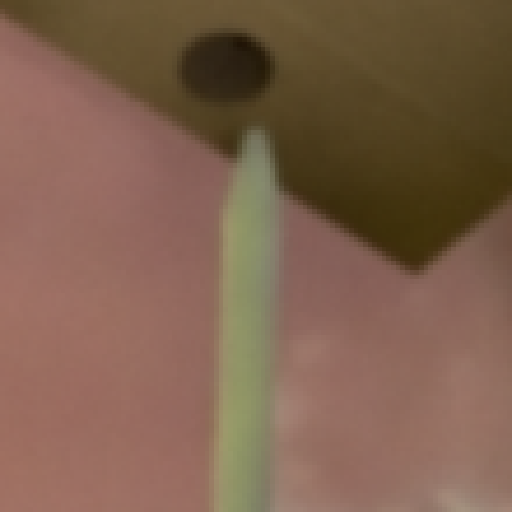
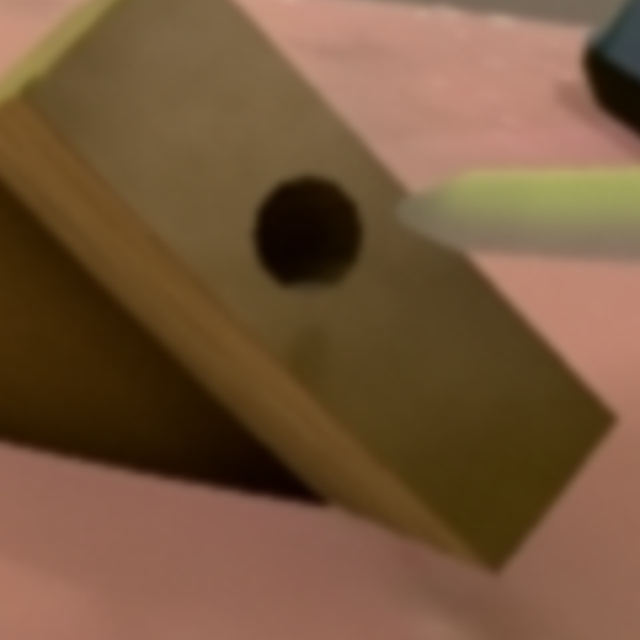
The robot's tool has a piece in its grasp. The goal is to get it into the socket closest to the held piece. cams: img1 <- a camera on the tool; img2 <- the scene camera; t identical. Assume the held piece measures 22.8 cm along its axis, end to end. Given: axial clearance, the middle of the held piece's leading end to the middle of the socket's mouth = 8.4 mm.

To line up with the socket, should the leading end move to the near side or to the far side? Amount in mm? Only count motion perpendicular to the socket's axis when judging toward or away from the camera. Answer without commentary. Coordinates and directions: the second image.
3 mm to the near side

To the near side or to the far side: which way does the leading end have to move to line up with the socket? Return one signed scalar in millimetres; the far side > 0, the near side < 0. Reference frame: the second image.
-3

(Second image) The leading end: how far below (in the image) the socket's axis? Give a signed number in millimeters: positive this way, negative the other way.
-1

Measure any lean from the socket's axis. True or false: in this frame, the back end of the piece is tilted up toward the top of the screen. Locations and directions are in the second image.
False

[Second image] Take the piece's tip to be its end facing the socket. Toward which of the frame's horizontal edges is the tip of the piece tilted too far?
Toward the top edge
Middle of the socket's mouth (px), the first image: (225, 68)
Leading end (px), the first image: (255, 136)
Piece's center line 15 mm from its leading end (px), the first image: (250, 293)
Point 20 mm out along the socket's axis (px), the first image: (217, 268)
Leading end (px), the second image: (408, 211)
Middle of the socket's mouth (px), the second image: (308, 234)
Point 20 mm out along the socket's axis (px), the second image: (467, 235)
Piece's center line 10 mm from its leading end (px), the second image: (497, 213)
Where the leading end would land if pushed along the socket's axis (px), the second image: (347, 212)
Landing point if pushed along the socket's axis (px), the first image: (258, 53)
